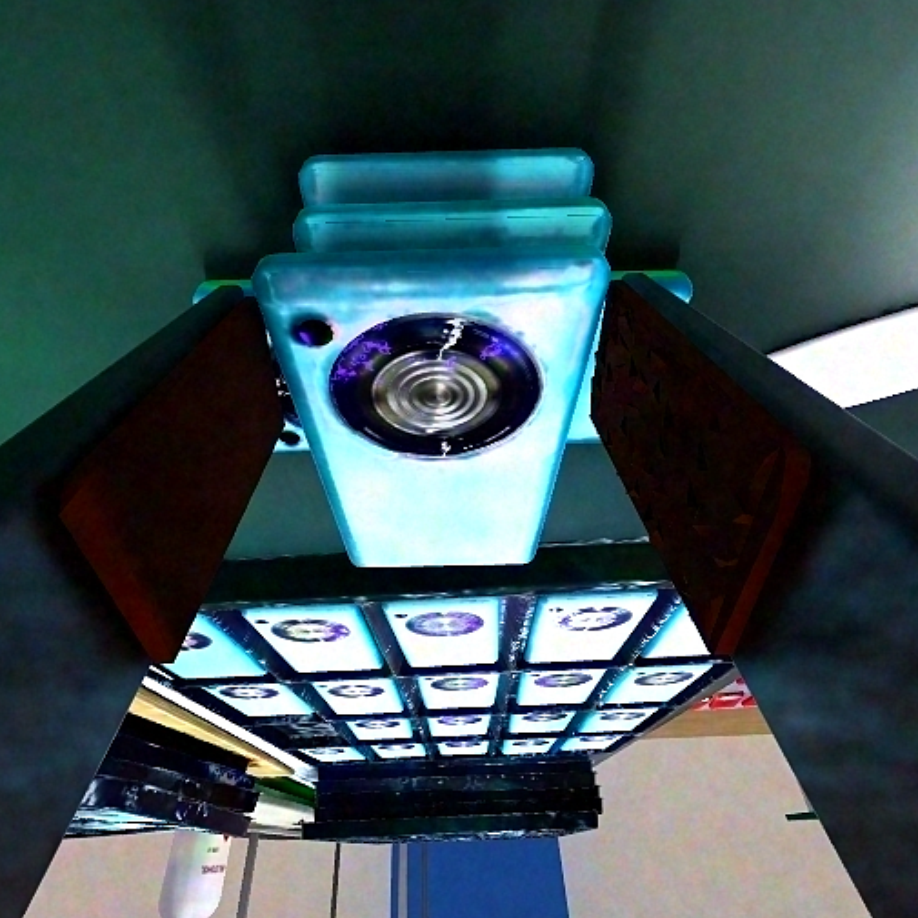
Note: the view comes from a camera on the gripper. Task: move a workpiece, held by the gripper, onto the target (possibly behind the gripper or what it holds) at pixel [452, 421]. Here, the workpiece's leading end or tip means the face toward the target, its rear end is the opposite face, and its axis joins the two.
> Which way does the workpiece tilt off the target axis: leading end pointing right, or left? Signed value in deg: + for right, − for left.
1
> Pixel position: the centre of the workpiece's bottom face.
x=438, y=446
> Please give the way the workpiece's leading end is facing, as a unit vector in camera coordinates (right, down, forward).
[-0.01, -0.75, 0.66]
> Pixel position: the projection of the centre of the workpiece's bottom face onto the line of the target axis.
x=453, y=446
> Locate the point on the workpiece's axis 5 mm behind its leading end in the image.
x=438, y=464
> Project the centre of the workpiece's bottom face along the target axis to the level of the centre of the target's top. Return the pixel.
x=437, y=421
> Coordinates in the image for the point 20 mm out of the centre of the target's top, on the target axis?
x=456, y=493
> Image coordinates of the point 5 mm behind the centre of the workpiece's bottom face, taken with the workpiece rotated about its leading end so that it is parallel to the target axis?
x=438, y=464
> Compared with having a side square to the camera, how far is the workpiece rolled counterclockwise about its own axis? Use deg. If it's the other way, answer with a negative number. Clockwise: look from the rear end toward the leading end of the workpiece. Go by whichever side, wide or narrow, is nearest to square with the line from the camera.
1
